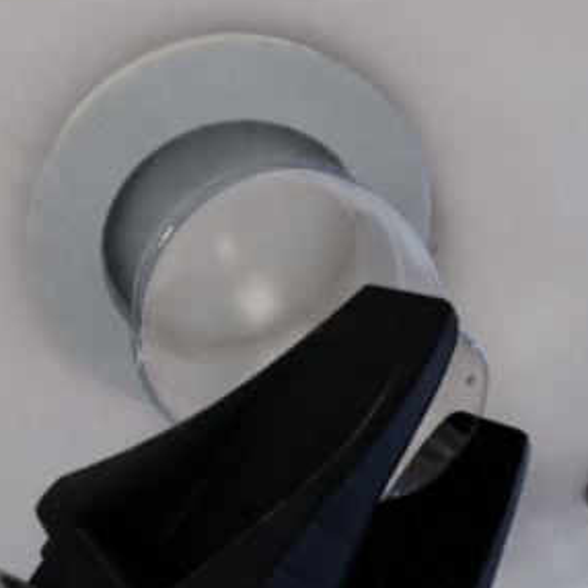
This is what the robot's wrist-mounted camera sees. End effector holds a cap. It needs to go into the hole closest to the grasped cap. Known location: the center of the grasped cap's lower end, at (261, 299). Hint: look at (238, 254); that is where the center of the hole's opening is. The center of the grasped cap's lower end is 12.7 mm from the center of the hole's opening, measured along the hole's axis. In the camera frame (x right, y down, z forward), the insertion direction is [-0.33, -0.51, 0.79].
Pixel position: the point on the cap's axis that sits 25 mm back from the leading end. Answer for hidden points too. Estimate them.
(301, 329)
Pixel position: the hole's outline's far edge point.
(277, 355)
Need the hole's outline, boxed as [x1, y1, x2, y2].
[101, 120, 367, 365]
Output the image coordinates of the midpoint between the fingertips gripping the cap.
(460, 378)
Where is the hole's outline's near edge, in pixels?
(194, 128)
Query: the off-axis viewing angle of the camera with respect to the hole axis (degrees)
28°
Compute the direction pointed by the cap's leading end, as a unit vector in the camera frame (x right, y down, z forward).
[-0.55, -0.32, 0.77]
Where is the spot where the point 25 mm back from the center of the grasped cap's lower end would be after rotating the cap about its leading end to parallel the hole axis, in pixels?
(280, 347)
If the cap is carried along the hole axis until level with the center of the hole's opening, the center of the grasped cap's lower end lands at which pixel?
(254, 279)
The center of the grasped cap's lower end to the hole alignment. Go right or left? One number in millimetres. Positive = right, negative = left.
-1.9
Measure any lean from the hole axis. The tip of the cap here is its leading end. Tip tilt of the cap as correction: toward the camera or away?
As correction, the tip should be tilted 5° toward the camera.
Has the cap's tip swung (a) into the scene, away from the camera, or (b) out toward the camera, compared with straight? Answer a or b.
a
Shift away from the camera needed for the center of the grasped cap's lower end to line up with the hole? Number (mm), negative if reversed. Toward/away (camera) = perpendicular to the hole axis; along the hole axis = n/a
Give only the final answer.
-10.2
